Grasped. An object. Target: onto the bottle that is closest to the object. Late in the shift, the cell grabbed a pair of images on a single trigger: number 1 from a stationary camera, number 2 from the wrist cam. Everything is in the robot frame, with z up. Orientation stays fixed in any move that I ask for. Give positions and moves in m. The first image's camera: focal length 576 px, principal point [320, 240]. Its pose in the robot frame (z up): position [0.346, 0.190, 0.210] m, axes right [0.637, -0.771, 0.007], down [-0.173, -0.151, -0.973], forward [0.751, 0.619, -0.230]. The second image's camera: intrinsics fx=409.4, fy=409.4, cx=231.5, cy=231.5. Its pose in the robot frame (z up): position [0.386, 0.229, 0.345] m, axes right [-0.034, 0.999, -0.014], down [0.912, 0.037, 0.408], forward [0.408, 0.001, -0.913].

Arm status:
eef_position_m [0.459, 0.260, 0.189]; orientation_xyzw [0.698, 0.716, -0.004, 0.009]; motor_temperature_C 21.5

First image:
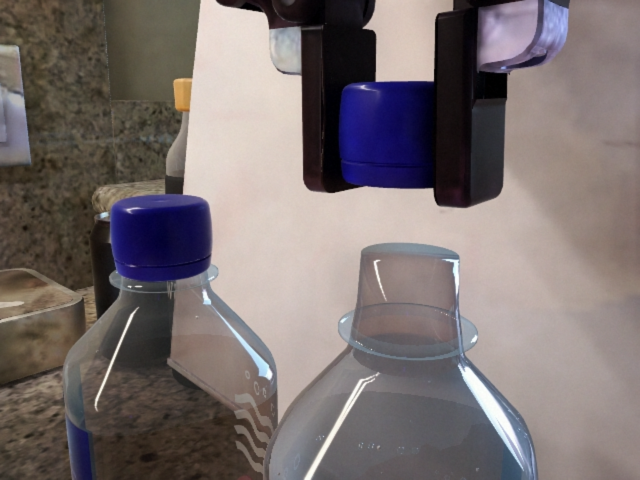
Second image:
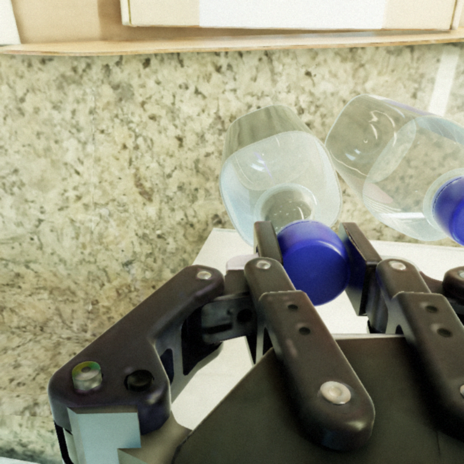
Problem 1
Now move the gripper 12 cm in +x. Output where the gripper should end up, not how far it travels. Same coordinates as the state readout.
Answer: [0.579, 0.260, 0.189]
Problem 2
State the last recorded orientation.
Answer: [0.698, 0.716, -0.004, 0.009]
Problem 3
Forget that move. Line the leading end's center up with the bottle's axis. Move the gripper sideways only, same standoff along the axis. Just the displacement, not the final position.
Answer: [-0.001, -0.003, 0.000]
